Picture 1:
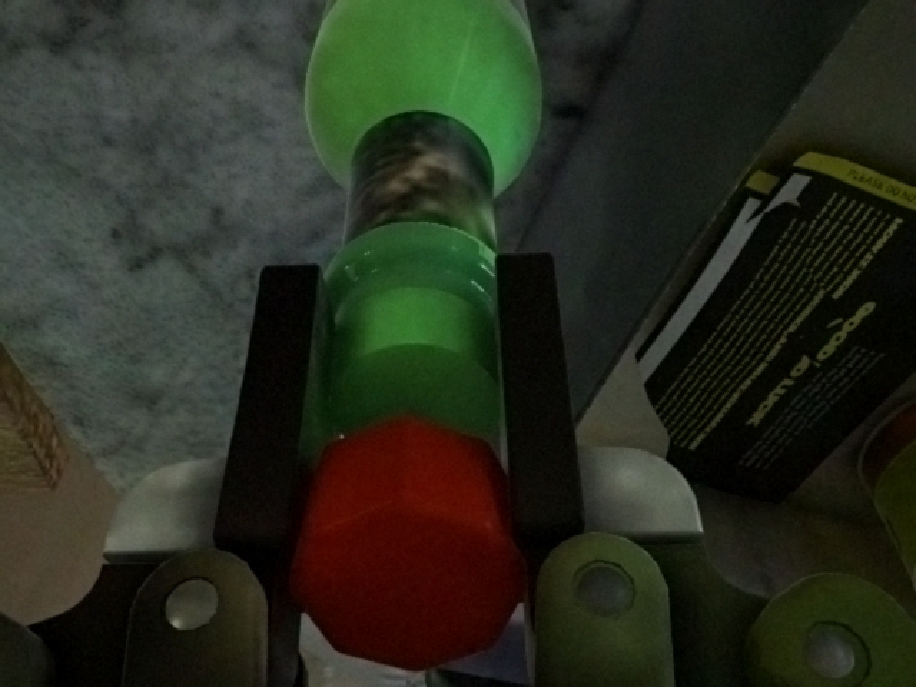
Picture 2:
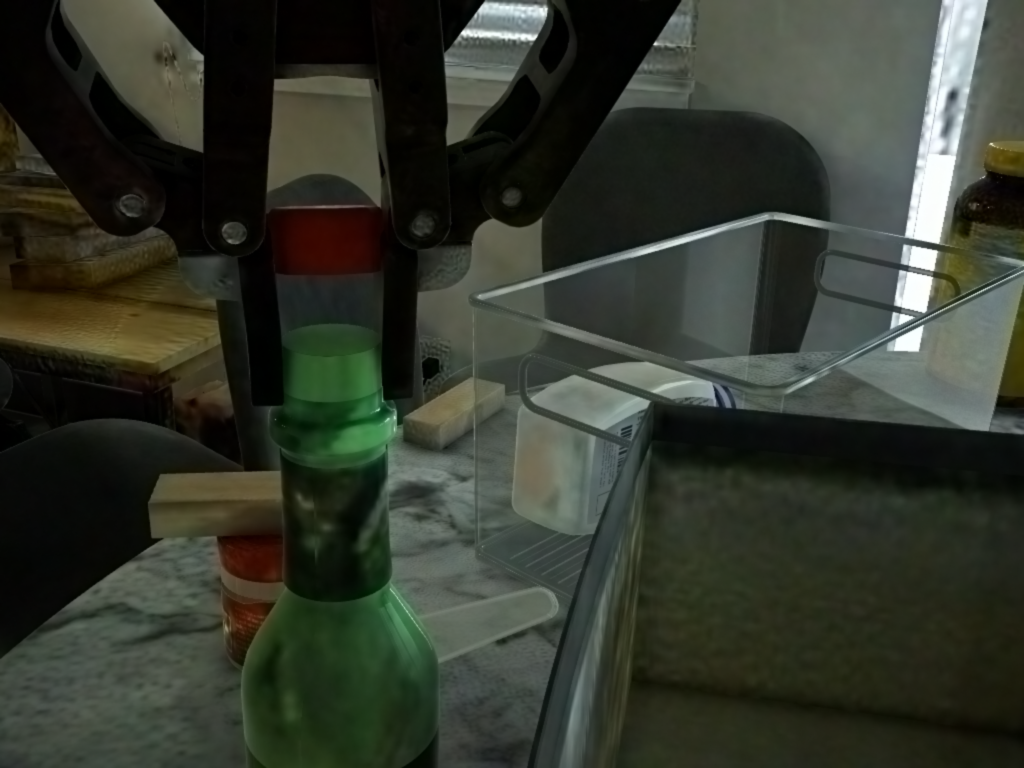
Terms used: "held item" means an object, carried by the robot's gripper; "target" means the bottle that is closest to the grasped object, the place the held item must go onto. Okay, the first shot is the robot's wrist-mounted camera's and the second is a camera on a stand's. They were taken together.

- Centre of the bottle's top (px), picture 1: (416, 409)
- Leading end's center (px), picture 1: (412, 507)
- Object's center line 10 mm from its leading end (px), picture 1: (408, 570)
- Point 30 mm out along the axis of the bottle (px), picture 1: (409, 620)
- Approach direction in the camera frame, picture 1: [-0.02, -0.64, 0.77]
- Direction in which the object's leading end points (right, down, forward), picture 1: [-0.01, -0.48, 0.88]
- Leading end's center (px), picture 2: (328, 270)
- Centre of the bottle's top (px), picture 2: (331, 339)
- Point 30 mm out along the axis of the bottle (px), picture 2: (326, 203)
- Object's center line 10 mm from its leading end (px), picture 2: (326, 223)
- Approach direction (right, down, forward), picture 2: [-0.03, 0.93, 0.36]
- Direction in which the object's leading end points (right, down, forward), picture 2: [0.01, 0.98, 0.18]
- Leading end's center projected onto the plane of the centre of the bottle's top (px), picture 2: (330, 339)
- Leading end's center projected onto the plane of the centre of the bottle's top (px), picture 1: (415, 410)
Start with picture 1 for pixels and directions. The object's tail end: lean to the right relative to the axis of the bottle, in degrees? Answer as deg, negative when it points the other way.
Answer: -1
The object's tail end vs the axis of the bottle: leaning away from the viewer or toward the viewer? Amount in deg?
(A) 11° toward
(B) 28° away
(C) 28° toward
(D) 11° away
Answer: A
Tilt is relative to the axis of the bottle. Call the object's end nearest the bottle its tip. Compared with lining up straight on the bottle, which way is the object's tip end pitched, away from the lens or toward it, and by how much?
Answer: Away from the lens, 11°
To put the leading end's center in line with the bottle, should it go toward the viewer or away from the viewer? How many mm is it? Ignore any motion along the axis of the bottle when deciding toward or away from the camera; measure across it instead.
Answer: 0 mm
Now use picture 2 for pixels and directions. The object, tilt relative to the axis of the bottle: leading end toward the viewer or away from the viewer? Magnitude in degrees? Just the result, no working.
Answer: 11° toward
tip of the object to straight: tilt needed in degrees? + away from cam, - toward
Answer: +11°
